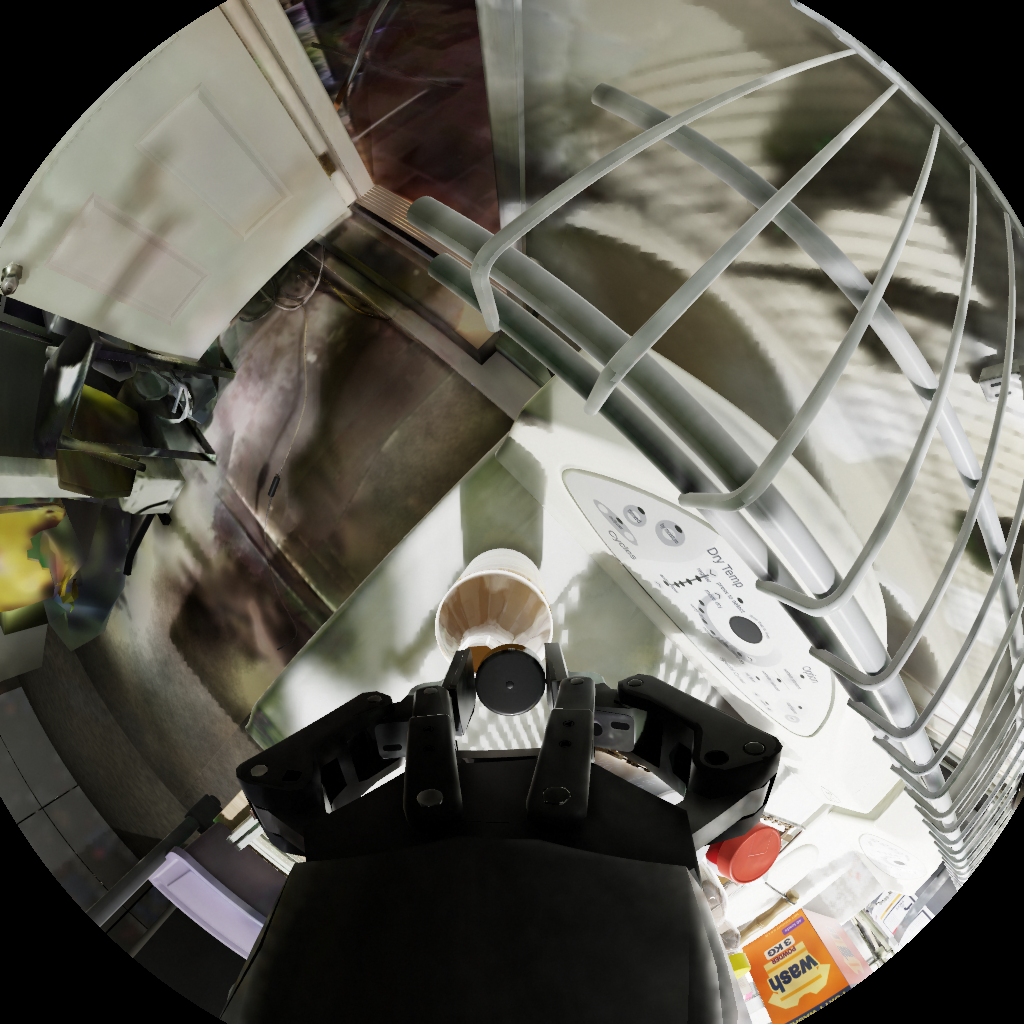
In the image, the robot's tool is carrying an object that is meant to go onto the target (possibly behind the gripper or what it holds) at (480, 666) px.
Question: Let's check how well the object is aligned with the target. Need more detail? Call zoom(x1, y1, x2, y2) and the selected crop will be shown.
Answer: zoom(410, 580, 610, 780)
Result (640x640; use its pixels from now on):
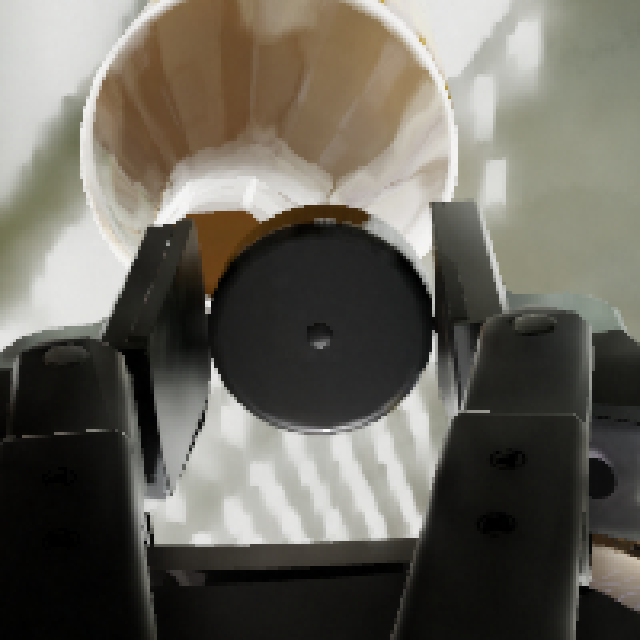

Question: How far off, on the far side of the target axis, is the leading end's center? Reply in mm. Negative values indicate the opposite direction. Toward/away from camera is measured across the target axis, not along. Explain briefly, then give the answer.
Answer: Leading end at [323, 308], target at [224, 278]
Gap along the axis ≈ 3.0 mm
Pushed straight on, it lands at [324, 299]
Its miss has a component of 3.4 px away from the camera
Scale that way ≈ 6.4 px/mm
Offset = 3.4 / 6.4 = 0.5 mm
=> 0.5

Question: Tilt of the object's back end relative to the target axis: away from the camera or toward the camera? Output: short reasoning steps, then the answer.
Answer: Leading end at [323, 308]
10 mm back along its center line: [319, 328]
If it were straight, that would be at [320, 340]
The difference has a component of 10.9 px toward the camera
At about 6.76 px/mm, that's 10.9 / 6.76 = 1.6 mm
Its back end leans asin(1.6 / 10) = 9° that way, so its leading end points away from the camera
=> Toward
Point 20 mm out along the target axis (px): [206, 341]
